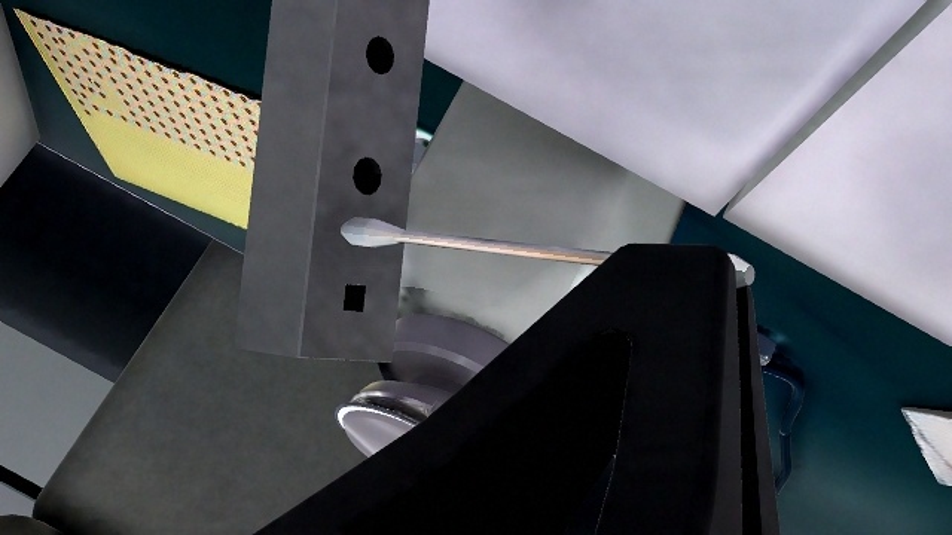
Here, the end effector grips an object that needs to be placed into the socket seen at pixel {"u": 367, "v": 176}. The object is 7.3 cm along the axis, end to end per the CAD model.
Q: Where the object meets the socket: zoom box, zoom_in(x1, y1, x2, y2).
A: zoom_in(260, 120, 500, 360)
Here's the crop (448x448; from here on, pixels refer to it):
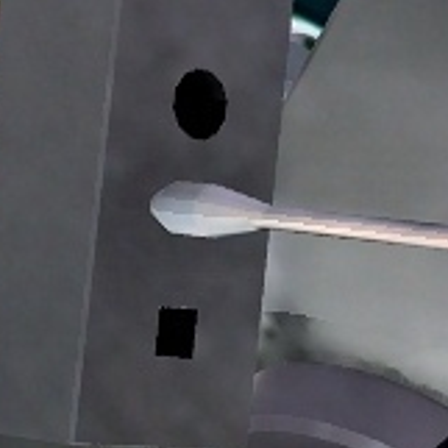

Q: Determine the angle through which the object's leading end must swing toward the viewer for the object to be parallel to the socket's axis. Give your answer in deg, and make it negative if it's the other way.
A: 2

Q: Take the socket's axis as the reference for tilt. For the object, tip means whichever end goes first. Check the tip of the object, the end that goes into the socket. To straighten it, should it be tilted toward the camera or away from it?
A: Toward the camera

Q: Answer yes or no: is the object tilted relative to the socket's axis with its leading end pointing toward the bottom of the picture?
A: no

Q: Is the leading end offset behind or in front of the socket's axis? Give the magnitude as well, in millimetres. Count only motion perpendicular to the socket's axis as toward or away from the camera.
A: in front, 6.0 mm

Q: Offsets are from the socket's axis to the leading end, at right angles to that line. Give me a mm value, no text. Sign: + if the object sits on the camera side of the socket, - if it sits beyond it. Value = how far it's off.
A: 6.0
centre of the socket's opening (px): x=200, y=104
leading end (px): x=160, y=205
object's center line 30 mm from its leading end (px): x=411, y=233
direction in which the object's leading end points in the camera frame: [-0.71, -0.09, 0.70]
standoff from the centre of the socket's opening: 1.7 mm
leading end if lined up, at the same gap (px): x=213, y=104
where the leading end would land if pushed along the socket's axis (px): x=147, y=204
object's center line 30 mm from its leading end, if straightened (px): x=420, y=214
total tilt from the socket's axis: 3°
